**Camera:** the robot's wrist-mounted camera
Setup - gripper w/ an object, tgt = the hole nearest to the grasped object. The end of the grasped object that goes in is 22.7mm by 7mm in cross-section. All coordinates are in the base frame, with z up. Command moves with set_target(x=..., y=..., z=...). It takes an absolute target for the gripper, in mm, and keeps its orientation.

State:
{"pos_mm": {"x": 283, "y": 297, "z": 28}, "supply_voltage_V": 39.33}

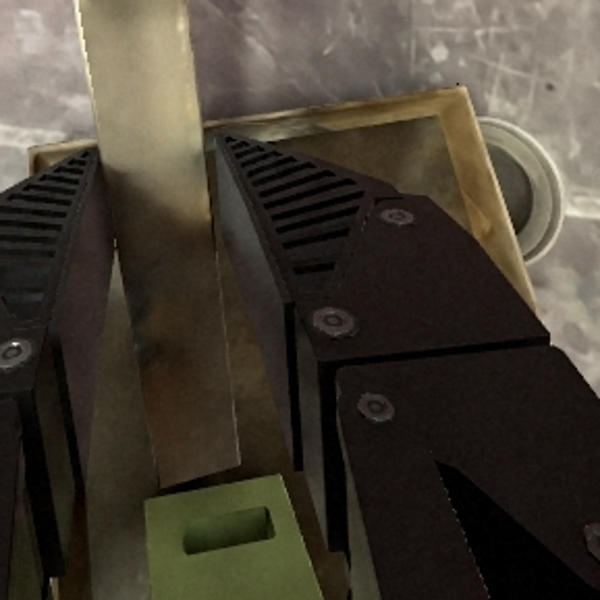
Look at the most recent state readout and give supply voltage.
39.33 V
